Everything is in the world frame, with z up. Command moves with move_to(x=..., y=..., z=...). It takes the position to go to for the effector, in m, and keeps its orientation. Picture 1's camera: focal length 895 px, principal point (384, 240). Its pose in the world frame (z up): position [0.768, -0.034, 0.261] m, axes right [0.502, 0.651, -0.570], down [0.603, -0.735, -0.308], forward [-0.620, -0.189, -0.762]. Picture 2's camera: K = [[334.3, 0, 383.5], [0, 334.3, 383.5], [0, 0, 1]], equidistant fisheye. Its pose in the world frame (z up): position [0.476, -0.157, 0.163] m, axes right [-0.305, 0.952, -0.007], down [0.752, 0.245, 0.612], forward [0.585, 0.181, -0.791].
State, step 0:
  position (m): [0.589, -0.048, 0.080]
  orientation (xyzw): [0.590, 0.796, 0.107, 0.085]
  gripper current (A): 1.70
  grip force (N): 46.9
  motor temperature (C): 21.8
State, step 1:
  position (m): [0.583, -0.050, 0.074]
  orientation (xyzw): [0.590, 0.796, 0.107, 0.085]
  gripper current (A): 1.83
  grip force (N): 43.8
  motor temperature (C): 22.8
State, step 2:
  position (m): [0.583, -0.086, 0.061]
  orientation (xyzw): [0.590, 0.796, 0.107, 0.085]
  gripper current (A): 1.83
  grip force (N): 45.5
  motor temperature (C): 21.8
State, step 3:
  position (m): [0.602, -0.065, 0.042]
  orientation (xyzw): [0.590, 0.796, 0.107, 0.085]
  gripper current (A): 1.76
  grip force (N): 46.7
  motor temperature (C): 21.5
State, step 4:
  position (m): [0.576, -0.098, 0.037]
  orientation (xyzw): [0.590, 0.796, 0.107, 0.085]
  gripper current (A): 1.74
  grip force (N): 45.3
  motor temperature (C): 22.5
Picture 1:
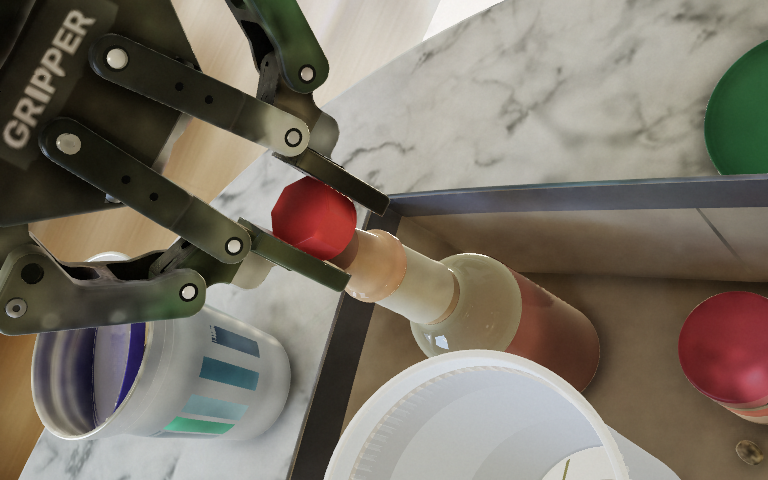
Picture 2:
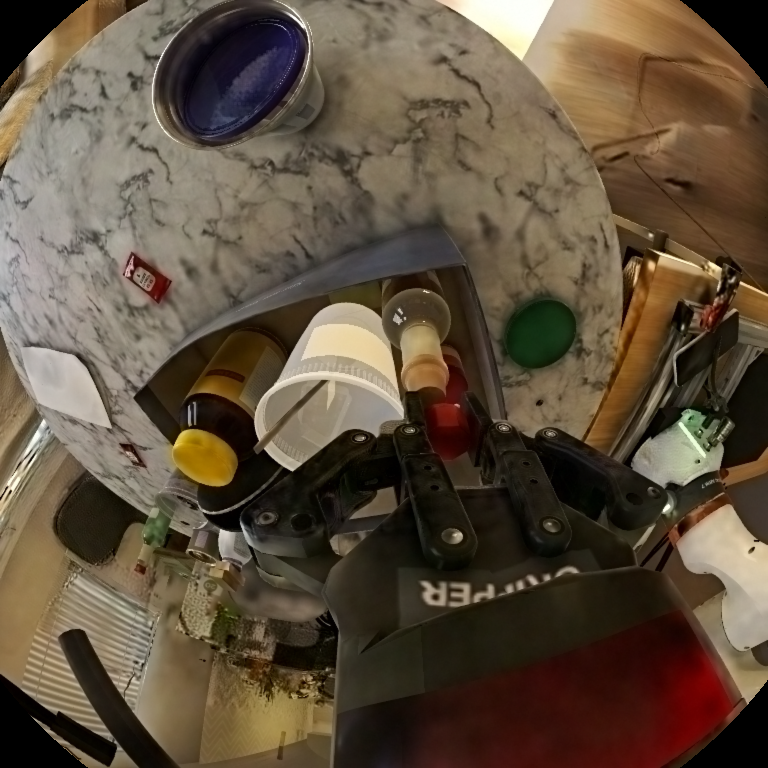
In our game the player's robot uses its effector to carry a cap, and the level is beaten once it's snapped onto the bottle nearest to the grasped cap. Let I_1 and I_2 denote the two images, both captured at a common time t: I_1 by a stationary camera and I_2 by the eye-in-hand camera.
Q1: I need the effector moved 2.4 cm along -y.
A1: move_to(x=0.576, y=-0.122, z=0.037)

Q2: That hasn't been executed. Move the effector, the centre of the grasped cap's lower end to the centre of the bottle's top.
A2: move_to(x=0.575, y=-0.104, z=0.024)

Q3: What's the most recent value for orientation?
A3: [0.590, 0.796, 0.107, 0.085]
